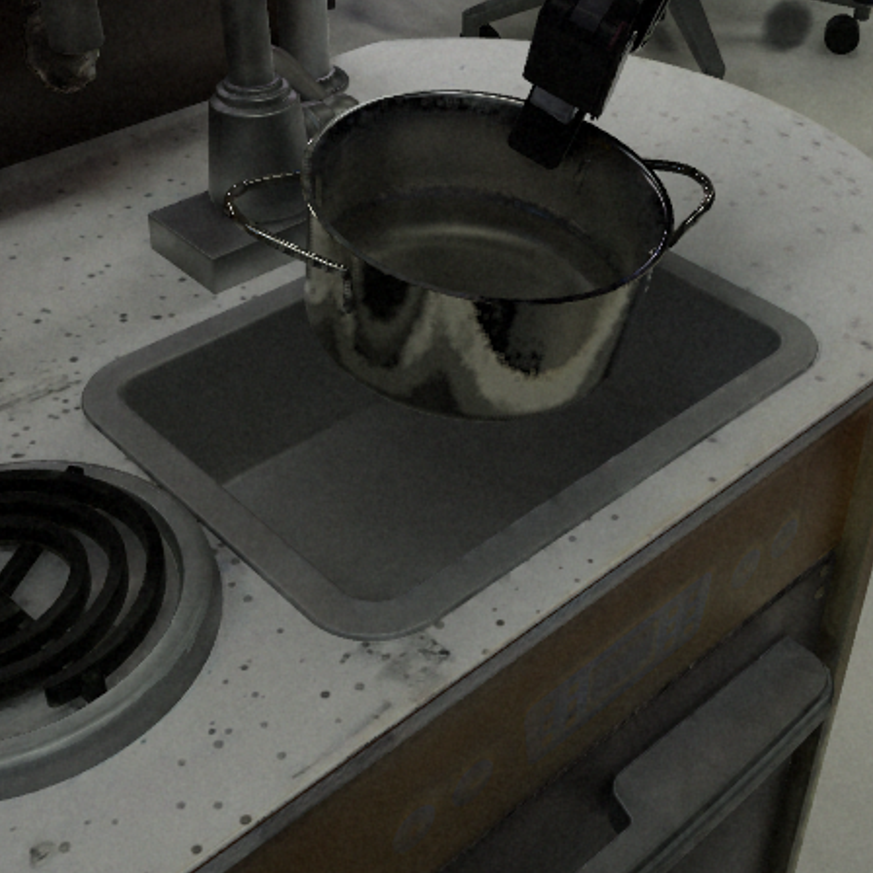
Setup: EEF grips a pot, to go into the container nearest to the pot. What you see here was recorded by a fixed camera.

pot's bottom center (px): (465, 324)
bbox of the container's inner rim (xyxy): [106, 195, 797, 614]
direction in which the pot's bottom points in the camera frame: [-0.16, 0.77, 0.62]
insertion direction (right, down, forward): [-0.03, 0.82, 0.57]
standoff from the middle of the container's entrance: 33 mm
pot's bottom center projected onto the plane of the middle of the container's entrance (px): (464, 395)

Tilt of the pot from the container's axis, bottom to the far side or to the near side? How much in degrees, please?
4.4 degrees to the far side

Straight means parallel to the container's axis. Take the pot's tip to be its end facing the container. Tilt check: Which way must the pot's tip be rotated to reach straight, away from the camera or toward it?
The tip must be rotated 4.4° toward the camera.

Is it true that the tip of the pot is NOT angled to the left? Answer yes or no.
no

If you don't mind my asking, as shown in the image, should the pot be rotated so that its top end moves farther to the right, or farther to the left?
Its top end should move 7.4° farther to the left.

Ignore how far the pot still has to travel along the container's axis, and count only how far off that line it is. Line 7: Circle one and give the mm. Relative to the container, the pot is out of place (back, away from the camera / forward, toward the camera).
Forward, toward the camera, 22 mm

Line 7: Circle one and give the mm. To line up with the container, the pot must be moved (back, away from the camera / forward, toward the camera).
Back, away from the camera, 22 mm
